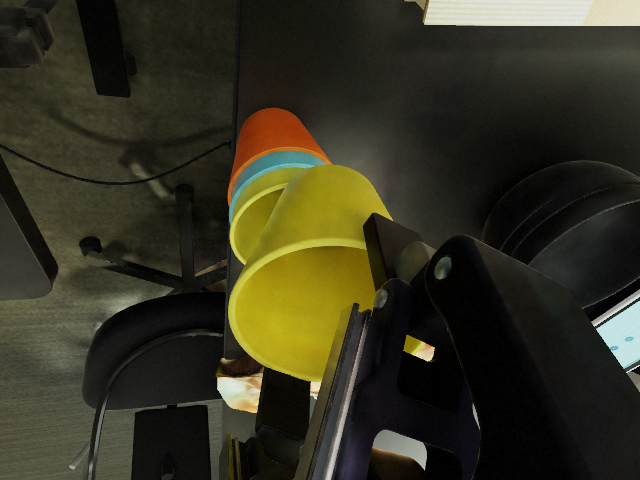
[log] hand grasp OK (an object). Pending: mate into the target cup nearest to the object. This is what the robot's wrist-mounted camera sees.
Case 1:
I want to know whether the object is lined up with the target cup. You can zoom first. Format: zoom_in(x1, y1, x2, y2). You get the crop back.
zoom_in(110, 10, 500, 400)
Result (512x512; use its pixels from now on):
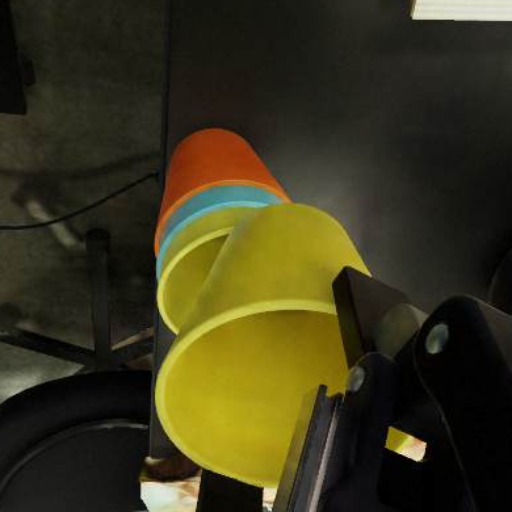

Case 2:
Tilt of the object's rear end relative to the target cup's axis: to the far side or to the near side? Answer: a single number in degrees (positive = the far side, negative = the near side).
-11

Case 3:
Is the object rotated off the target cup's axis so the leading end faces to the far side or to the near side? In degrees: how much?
11 degrees to the far side

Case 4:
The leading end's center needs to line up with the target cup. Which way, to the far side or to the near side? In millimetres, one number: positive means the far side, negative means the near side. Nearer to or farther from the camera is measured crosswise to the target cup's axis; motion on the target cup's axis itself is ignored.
21.3

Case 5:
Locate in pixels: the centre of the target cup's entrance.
(242, 295)

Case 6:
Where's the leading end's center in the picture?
(287, 261)

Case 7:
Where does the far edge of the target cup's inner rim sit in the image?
(258, 343)

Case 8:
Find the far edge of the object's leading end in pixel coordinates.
(298, 311)

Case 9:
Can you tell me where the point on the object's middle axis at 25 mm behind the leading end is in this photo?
(288, 294)

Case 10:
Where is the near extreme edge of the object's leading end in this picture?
(275, 202)

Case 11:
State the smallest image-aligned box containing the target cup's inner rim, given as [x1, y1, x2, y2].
[162, 231, 317, 347]

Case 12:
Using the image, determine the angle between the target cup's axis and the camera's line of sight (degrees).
44

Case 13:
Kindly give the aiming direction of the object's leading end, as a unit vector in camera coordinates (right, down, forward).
[0.01, -0.59, 0.81]

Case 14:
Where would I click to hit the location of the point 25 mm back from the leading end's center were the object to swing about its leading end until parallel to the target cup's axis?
(301, 301)

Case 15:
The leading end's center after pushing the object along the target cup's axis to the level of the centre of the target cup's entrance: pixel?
(283, 248)
